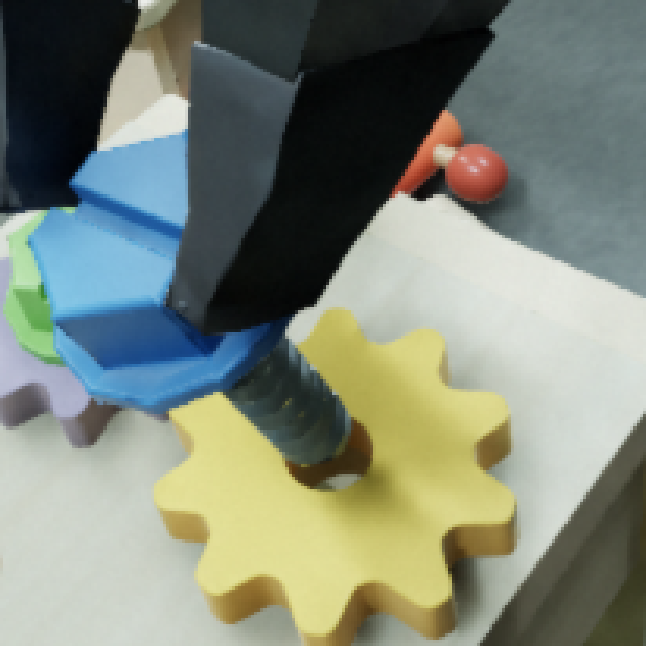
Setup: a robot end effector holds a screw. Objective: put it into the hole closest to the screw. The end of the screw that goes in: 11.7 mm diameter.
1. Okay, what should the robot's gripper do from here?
Swing the screw's tail end 14.8° right and 5.2° away from the camera, pivoting on its bottom. Move the screw 0.6 mm right. Then slide it straight in.
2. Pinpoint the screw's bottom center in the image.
x=317, y=430
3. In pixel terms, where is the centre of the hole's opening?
x=327, y=450
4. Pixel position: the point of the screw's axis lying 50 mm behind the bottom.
x=154, y=251
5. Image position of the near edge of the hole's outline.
x=338, y=489
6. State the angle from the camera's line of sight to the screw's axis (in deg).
32.8°
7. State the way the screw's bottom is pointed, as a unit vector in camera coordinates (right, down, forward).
[0.49, 0.61, 0.62]
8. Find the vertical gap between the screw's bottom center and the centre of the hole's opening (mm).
5.1 mm
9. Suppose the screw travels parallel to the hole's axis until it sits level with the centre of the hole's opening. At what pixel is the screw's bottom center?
x=323, y=450
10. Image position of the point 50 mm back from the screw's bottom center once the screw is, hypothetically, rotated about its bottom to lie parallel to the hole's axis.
x=249, y=187
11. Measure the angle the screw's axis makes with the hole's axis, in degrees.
15.6°
